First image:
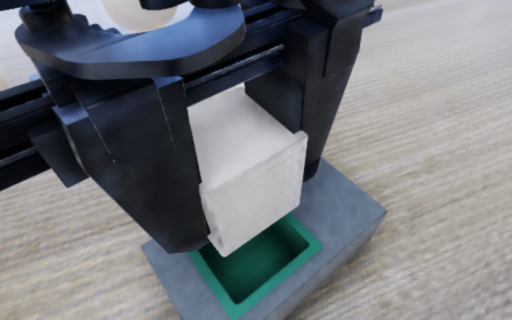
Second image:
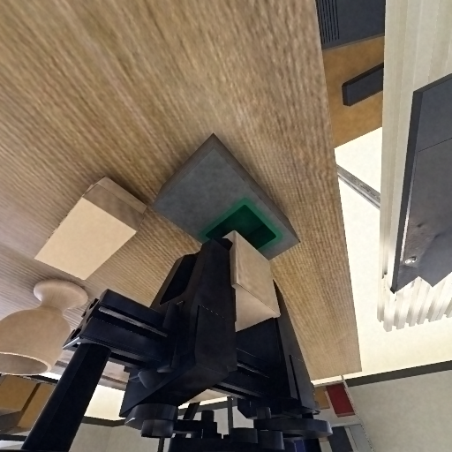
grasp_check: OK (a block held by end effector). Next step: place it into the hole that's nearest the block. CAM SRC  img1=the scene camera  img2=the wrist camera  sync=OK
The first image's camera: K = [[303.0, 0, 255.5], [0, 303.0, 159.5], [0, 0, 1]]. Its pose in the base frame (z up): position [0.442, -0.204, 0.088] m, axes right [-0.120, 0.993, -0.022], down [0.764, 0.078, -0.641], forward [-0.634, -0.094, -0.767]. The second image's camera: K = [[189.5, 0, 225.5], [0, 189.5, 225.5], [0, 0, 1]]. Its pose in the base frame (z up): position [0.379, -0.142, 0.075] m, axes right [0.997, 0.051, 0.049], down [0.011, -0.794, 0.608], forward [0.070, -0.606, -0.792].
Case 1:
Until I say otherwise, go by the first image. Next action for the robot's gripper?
Swing the block's back end 4° toward the camera, pivoting on its leading end. Shift the block 2.1 mm right and 7.5 mm toward the camera. Then guide it straight in.

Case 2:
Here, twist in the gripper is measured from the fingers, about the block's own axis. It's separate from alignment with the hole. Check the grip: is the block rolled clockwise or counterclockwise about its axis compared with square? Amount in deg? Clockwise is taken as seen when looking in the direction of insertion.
1° clockwise

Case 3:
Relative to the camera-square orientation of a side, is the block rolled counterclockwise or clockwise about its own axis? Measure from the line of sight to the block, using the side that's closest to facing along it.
Counterclockwise
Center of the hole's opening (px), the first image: (247, 239)
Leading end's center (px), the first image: (236, 199)
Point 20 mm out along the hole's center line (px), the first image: (244, 210)
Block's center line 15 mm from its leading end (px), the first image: (232, 168)
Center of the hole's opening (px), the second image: (241, 235)
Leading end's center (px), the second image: (231, 258)
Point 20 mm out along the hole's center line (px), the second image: (245, 261)
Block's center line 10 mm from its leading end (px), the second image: (231, 273)
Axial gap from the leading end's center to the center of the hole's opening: 14.8 mm
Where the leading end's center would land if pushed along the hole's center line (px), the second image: (229, 240)
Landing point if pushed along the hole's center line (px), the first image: (239, 221)

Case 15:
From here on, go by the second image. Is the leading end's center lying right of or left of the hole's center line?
Left
